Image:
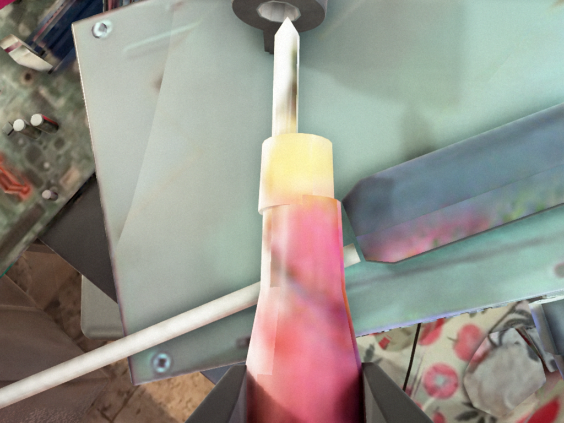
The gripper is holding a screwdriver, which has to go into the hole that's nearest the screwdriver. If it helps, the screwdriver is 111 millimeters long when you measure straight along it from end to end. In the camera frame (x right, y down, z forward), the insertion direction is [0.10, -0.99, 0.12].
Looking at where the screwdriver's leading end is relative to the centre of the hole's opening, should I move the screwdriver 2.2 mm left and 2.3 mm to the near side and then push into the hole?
Not yet. That move goes the wrong way. Swing the screwdriver's tail end 4 degrees left and 6 degrees to the far side, pivoting on its leading end. Move the screwdriver 2.2 mm left and 2.3 mm to the far side. Then push it straight in.
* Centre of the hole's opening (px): [278, 12]
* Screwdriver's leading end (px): [287, 16]
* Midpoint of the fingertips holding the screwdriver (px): [304, 388]
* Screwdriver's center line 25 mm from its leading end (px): [285, 118]
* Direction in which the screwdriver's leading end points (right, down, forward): [0.02, -0.98, 0.22]
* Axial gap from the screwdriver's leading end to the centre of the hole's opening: 1.9 mm
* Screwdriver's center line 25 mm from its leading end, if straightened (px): [276, 121]
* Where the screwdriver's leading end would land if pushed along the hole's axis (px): [288, 8]
